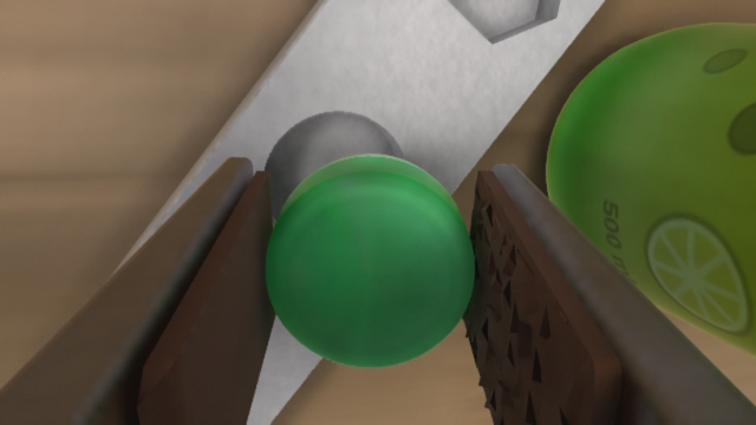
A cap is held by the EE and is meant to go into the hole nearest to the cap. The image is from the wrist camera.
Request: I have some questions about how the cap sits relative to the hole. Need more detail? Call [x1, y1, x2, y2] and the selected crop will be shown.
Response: [190, 40, 570, 420]
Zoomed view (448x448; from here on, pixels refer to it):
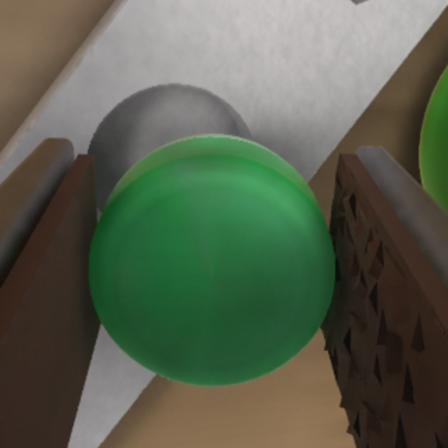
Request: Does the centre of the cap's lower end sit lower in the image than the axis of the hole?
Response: yes
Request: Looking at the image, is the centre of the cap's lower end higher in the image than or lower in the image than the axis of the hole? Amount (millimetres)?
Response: lower, 2.6 mm
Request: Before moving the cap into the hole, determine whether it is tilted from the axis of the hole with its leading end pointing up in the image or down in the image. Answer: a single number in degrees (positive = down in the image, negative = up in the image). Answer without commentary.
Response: 0
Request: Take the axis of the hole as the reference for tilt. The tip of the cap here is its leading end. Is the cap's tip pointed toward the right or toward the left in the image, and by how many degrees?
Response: Toward the right, 14°
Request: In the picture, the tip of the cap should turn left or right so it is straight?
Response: left
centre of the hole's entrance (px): [173, 172]
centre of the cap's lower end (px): [212, 238]
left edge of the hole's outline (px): [84, 177]
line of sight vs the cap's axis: 19°
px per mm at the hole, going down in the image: 5.5
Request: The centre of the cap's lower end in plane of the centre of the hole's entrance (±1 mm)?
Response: no
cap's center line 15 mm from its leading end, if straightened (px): [242, 278]
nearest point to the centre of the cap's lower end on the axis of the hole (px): [212, 219]
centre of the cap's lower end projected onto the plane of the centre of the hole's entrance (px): [173, 186]
